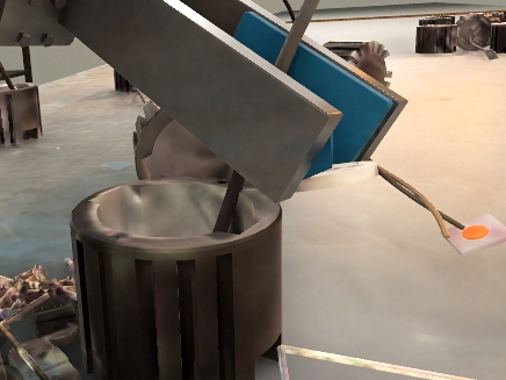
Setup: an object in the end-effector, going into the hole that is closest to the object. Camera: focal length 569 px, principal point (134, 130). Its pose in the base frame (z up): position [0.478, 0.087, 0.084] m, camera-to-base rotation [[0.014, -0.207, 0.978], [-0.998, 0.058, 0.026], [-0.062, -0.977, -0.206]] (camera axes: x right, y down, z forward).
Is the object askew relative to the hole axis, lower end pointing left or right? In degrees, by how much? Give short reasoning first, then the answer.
Lower end at (320, 182)
10 mm back along its center line: (312, 140)
If it were straight, that would be at (320, 141)
The difference has a component of 7.4 px left
At about 4.45 px/mm, that's 7.4 / 4.45 = 1.7 mm
Its tail end leans asin(1.7 / 10) = 10° that way, so its lower end points right
=> right, 10°
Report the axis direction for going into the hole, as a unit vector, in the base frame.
[0.00, 0.00, -1.00]
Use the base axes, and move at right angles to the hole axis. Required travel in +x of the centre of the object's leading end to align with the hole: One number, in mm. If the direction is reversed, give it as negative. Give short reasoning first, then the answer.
Move right ≈ -34.5 mm, along [-0.17, -0.99, 0.00]
Move away from the camera ≈ -3.9 mm, along [0.99, -0.17, 0.00]
x: -34.5 × -0.17 + -3.9 × 0.99 = 2.0 mm
=> 2.0
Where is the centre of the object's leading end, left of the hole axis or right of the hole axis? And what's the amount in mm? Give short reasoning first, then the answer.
Lower end at (320, 182), hole at (174, 206)
Gap along the axis ≈ 4.6 mm
Pushed straight in, it lands at (320, 201)
Its miss has a component of 146.3 px right
Scale that way ≈ 4.25 px/mm
Offset = 146.3 / 4.25 = 34.4 mm
=> right, 34.4 mm
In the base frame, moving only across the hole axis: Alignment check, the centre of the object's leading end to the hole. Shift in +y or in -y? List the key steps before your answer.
Move right ≈ -34.5 mm, along [-0.17, -0.99, 0.00]
Move away from the camera ≈ -3.9 mm, along [0.99, -0.17, 0.00]
y: -34.5 × -0.99 + -3.9 × -0.17 = 34.8 mm
=> +y
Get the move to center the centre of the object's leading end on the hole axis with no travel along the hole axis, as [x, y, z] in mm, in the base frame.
[1.9, 34.6, 0.0]
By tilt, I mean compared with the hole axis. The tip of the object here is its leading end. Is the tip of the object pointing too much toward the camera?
Yes
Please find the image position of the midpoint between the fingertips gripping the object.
(343, 146)
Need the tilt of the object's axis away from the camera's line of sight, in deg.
84°
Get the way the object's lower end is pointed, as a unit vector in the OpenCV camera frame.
[0.19, 0.98, -0.04]
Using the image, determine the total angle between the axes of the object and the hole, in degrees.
16°
